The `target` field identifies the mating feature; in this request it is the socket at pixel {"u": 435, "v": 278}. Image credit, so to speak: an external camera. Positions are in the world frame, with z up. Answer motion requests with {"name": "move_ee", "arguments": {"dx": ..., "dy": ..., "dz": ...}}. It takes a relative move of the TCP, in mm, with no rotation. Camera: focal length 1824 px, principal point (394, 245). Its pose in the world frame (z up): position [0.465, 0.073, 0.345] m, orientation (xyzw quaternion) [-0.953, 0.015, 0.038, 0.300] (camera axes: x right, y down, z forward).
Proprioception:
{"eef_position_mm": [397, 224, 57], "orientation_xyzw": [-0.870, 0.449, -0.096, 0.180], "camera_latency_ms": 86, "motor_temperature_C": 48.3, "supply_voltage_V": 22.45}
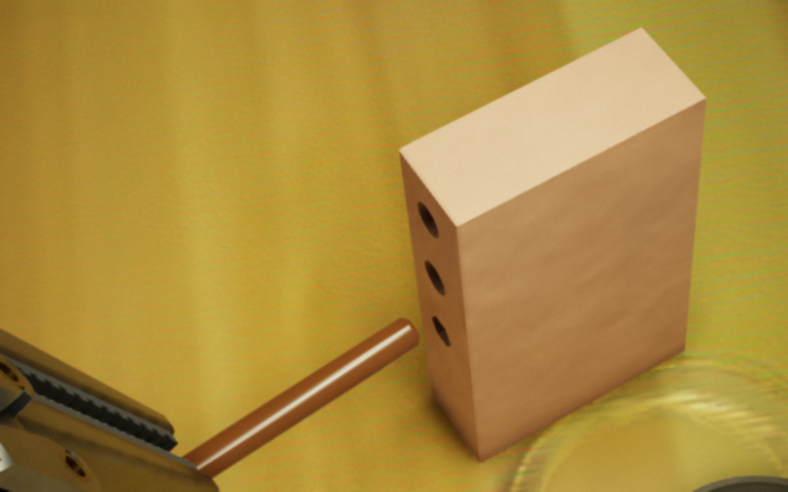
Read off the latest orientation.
[-0.870, 0.449, -0.096, 0.180]
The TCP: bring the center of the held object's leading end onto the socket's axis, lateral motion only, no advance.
{"name": "move_ee", "arguments": {"dx": -2, "dy": 4, "dz": 4}}
